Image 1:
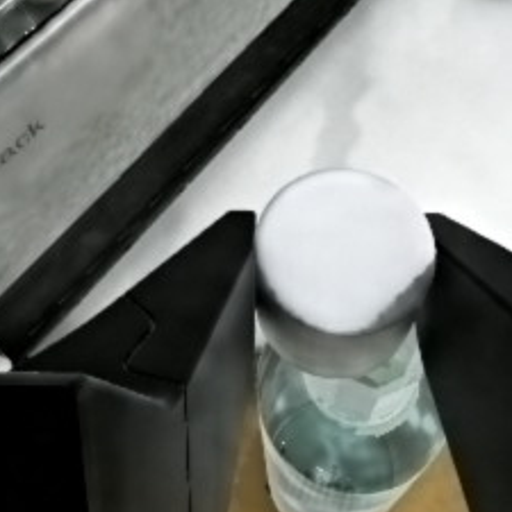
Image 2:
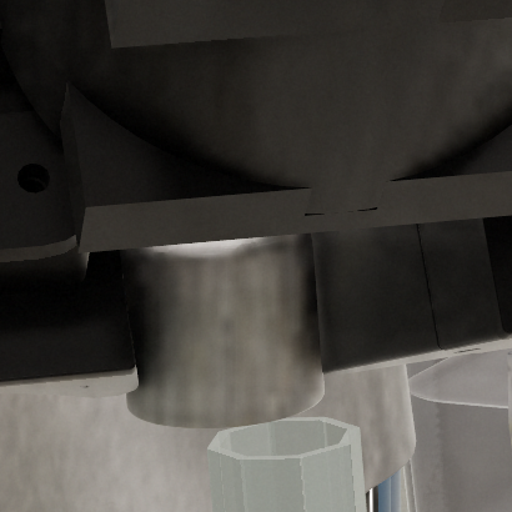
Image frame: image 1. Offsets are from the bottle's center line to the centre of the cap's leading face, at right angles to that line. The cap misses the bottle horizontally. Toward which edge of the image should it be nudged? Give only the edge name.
right
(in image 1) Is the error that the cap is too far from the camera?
Yes
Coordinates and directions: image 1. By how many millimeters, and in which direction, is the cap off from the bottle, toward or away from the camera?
2.5 mm away from the camera
